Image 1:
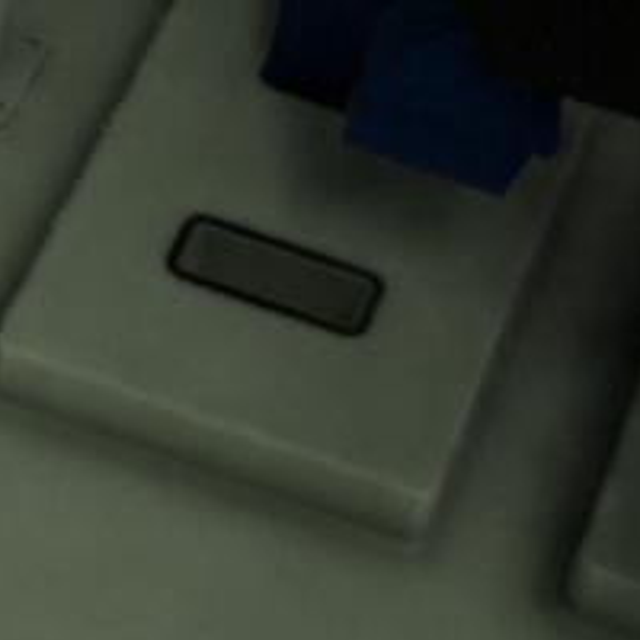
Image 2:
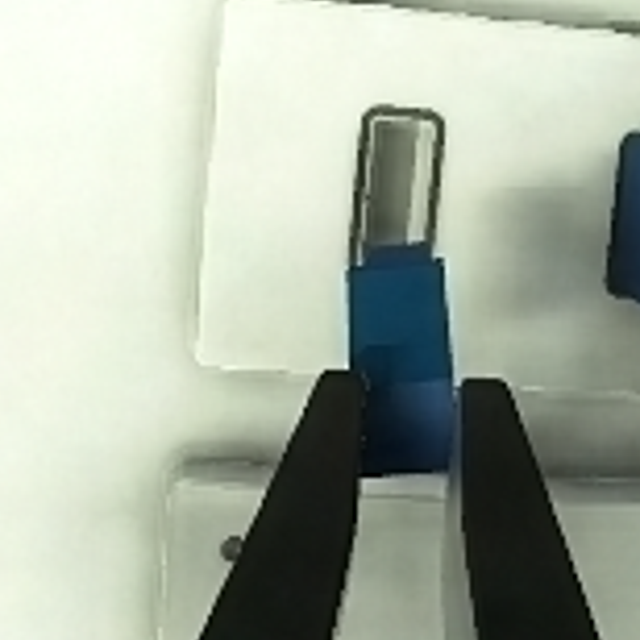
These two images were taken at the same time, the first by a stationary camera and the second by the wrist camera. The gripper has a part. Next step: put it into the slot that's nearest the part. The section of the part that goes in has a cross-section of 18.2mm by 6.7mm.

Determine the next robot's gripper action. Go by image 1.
Tilt the part's tail end 11.7 deg left and 7.8 deg away from the camera, pivoting on its leading end. Twist it 12.3 deg clockwise, as seen from its tail end. Shift the part 11.8 mm left and 2.4 mm away from the camera. Then push it straight in.
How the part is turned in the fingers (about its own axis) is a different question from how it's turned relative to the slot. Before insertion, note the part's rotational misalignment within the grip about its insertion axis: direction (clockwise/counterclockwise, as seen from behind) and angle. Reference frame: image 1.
Counterclockwise, 9.9°
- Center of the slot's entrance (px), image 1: (275, 274)
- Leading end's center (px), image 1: (425, 146)
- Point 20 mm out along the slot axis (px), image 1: (311, 137)
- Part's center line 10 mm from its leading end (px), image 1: (462, 89)
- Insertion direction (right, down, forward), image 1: [-0.17, 0.69, 0.70]
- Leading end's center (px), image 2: (405, 320)
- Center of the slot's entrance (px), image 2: (396, 195)
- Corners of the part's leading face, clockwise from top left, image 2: (366, 246), (427, 240), (441, 390), (383, 395)
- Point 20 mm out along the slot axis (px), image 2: (419, 210)
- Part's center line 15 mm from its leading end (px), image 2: (405, 378)
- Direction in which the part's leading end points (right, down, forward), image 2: [0.07, -0.25, 0.96]
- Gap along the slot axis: 24.8 mm
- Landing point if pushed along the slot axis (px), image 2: (379, 284)
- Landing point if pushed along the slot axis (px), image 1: (376, 317)
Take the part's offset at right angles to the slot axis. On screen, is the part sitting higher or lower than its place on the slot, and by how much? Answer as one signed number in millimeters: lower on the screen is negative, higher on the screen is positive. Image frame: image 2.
-11.8 mm
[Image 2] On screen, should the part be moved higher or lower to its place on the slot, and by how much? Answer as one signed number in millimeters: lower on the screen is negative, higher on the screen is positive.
+11.8 mm
